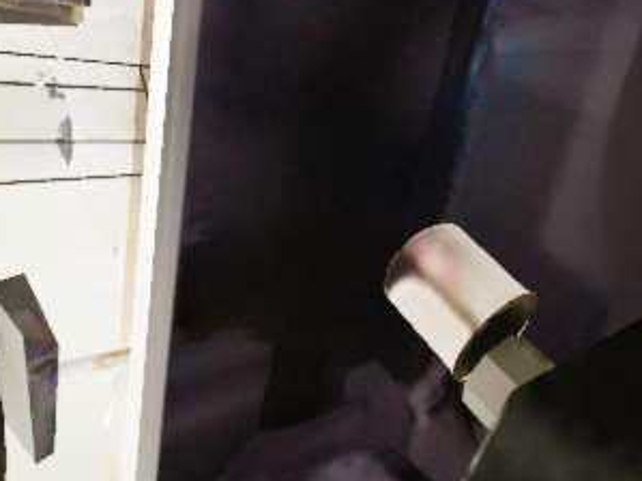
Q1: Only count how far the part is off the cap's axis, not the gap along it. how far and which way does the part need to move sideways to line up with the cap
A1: 4.7 mm right
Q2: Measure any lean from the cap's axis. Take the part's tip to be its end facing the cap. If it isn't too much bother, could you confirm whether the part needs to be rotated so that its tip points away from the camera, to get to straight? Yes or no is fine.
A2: No
